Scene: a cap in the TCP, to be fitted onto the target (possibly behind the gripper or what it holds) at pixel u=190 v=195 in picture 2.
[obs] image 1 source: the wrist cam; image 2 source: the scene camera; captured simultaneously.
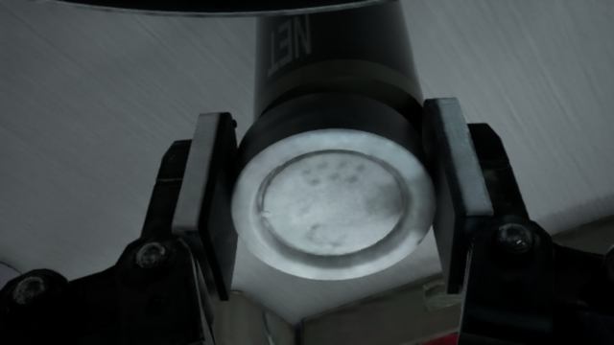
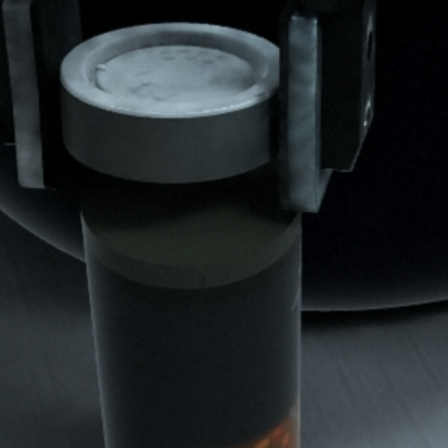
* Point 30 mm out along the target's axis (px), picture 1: (350, 255)
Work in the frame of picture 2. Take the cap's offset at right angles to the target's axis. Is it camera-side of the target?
No.
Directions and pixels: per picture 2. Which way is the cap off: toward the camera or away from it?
Away from the camera, 4 mm.
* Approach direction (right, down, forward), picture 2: [0.03, 0.73, 0.69]
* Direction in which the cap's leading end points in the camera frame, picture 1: [-0.01, -0.65, 0.76]
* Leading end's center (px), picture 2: (175, 132)
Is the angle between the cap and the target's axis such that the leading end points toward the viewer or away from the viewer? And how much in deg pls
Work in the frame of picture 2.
Toward, 10 degrees
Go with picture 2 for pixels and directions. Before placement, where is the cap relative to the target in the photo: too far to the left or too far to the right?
It's too far to the left.
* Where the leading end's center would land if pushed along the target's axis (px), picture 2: (179, 182)
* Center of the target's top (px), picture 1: (341, 142)
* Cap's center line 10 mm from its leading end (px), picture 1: (332, 204)
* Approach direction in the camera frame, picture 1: [-0.03, -0.77, 0.64]
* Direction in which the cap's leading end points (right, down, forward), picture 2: [0.00, 0.84, 0.55]
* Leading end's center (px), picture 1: (330, 172)
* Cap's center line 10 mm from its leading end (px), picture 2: (174, 80)
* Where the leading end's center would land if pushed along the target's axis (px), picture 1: (327, 134)
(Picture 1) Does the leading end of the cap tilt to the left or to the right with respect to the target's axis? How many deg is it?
0 degrees
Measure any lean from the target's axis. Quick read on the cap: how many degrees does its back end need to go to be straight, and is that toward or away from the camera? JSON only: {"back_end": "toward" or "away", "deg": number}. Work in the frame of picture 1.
{"back_end": "away", "deg": 10}
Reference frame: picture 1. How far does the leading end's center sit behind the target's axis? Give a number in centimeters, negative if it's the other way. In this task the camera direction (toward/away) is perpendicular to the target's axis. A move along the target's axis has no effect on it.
-0.3
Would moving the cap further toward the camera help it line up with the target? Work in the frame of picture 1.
No
